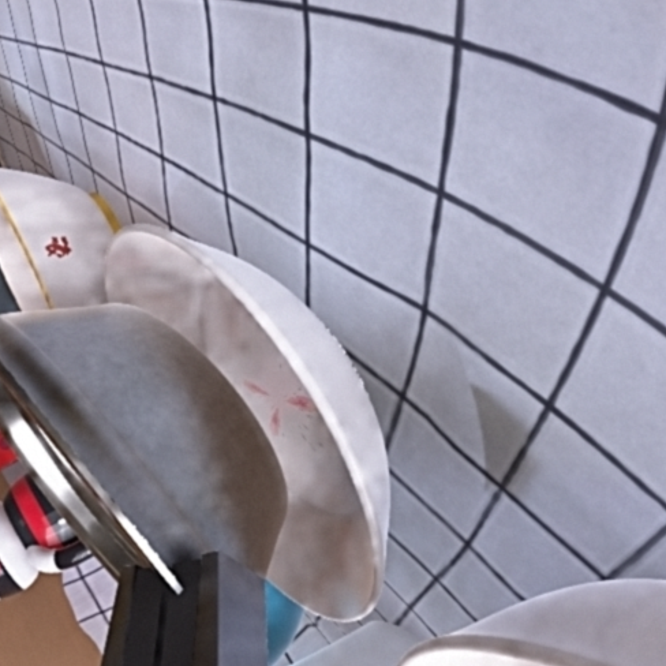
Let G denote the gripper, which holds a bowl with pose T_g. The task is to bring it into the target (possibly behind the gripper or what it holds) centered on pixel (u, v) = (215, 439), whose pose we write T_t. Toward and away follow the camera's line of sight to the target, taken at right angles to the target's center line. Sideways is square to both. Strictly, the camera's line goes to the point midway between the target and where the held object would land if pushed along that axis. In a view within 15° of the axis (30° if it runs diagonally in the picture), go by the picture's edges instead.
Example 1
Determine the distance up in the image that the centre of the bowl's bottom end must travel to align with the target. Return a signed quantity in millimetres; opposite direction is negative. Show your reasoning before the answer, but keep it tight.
Leading end at x=188, y=418, target at x=215, y=439
Gap along the axis ≈ 12.1 mm
Pushed straight in, it lands at x=214, y=402
Its miss has a component of 31.8 px up in the image
Scale that way ≈ 2.49 px/mm
Offset = 31.8 / 2.49 = 12.8 mm
So: -12.8
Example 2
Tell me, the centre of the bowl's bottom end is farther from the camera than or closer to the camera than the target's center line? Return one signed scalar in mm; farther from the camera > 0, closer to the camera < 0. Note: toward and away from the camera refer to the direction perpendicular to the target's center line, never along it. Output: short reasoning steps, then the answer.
Leading end at x=188, y=418, target at x=215, y=439
Gap along the axis ≈ 12.1 mm
Pushed straight in, it lands at x=214, y=402
Its miss has a component of 18.4 px closer to the camera
Scale that way ≈ 0.77 px/mm
Offset = 18.4 / 0.77 = 23.9 mm
So: -23.9
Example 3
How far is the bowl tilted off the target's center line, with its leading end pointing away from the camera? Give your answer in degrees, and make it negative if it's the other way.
4
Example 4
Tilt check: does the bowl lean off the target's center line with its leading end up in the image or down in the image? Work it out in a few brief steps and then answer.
Leading end at x=188, y=418
50 mm back along its center line: x=82, y=502
If it were straight, that would be at x=70, y=485
The difference has a component of 20.3 px down in the image
At about 2.84 px/mm, that's 20.3 / 2.84 = 7.1 mm
Its tail end leans asin(7.1 / 50) = 8° that way, so its leading end points up in the image
So: Up
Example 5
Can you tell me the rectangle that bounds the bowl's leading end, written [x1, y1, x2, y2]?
[103, 301, 290, 520]
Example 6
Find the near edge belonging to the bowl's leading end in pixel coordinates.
x=234, y=382
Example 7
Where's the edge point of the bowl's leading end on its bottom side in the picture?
x=271, y=520
